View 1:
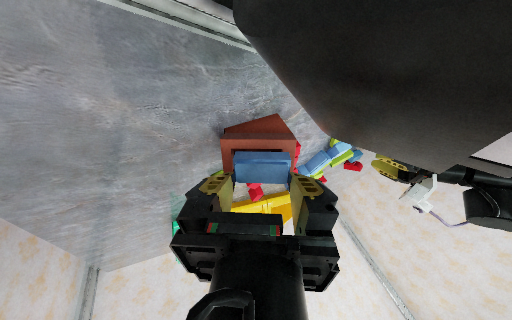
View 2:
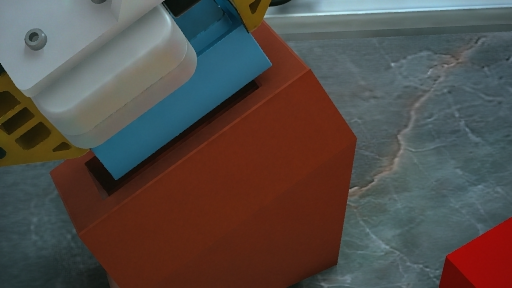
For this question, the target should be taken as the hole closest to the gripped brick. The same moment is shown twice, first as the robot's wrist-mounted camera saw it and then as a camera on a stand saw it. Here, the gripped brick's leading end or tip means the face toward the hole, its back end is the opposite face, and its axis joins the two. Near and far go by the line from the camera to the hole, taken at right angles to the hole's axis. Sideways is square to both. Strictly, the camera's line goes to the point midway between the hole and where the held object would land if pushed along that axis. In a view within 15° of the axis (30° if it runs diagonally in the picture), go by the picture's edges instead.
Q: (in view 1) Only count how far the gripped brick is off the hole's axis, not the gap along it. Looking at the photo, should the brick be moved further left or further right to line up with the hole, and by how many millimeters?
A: Further left, 7 mm
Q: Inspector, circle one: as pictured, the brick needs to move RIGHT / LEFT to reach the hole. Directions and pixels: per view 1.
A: Left
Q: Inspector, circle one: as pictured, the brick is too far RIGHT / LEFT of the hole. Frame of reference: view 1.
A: Right
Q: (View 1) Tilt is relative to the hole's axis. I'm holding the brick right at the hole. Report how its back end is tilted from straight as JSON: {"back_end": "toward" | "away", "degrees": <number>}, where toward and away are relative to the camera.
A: {"back_end": "away", "degrees": 5}
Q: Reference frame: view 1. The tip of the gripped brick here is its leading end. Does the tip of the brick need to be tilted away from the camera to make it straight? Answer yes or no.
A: yes
